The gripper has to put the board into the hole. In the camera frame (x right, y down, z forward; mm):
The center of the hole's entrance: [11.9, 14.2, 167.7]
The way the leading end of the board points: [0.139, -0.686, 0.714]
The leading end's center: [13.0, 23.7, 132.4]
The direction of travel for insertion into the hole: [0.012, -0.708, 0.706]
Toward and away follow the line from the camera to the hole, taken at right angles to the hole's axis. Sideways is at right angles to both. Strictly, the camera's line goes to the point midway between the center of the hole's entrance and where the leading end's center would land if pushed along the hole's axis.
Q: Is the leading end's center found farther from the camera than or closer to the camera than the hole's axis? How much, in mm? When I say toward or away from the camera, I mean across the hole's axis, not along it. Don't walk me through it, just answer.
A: closer, 18.1 mm

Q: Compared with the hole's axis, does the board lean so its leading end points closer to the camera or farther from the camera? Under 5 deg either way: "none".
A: none

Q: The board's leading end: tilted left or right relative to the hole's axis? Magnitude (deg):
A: right, 7 deg

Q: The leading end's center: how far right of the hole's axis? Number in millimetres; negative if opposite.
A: 3.2
